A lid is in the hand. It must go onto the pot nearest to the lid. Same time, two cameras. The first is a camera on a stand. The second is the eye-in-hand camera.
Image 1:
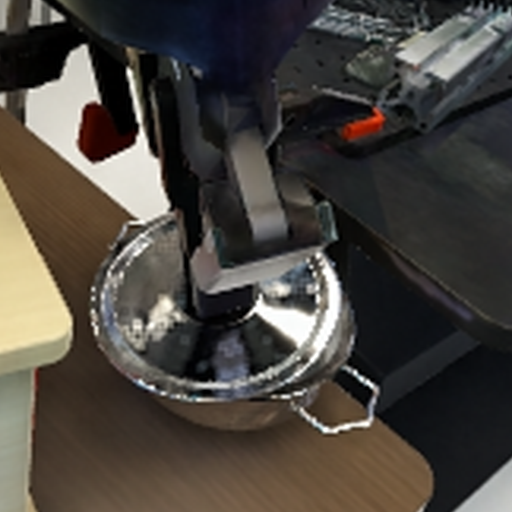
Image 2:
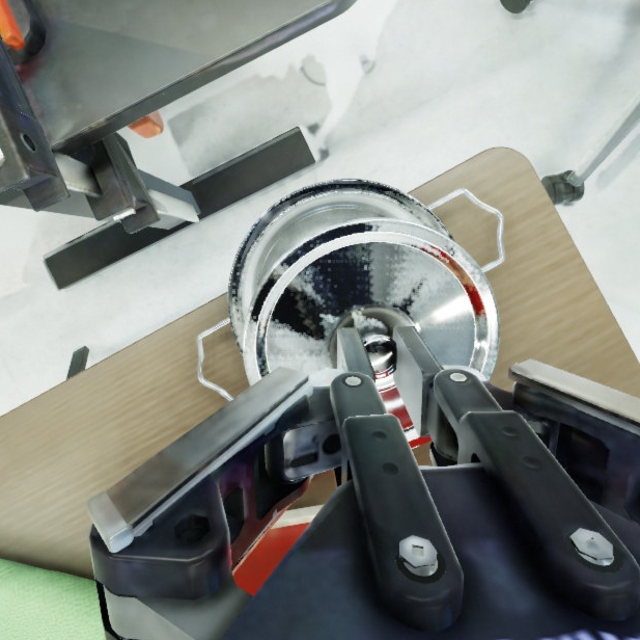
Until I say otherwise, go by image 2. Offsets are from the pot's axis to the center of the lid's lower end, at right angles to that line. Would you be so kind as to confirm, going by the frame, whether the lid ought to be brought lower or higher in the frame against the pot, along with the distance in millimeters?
Higher, 15.4 mm
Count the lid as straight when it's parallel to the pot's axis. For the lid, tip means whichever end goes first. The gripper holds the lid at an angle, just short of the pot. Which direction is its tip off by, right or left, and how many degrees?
Left, 5 degrees
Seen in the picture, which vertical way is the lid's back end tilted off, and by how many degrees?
Down, 14°
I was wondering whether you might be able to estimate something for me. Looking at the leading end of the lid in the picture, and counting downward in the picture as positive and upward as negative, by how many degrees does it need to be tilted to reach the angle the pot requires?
+14°
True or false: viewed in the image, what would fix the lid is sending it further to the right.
False
